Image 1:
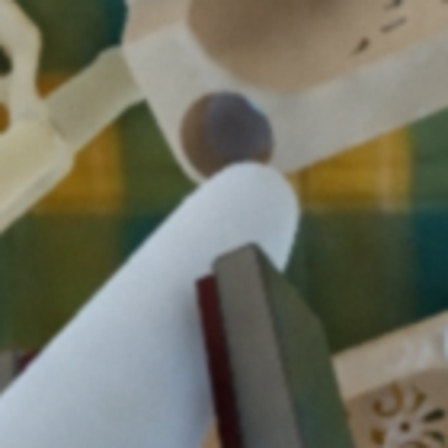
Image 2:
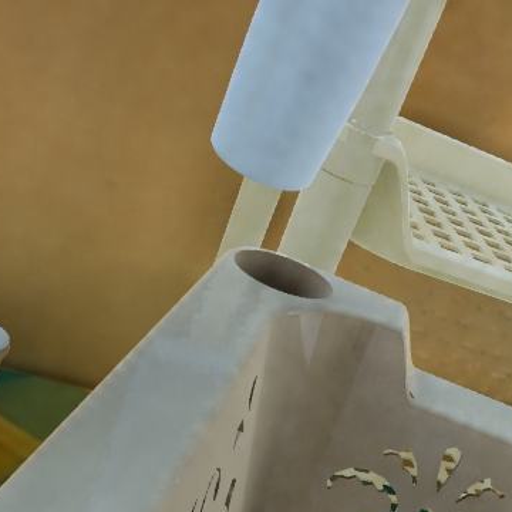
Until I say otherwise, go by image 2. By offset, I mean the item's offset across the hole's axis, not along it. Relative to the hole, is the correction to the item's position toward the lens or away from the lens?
Away from the lens

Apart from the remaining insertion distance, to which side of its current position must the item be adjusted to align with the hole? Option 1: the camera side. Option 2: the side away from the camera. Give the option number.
2

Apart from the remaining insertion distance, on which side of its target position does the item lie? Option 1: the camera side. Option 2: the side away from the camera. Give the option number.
1

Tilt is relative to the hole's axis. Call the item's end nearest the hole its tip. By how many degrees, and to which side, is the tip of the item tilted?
4.0° to the left

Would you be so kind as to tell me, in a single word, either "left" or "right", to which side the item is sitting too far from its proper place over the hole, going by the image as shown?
left

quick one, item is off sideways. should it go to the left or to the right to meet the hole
to the right

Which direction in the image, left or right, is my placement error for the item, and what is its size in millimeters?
Left, 9 mm

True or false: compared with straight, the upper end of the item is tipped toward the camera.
True

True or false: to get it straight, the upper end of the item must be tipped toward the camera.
False
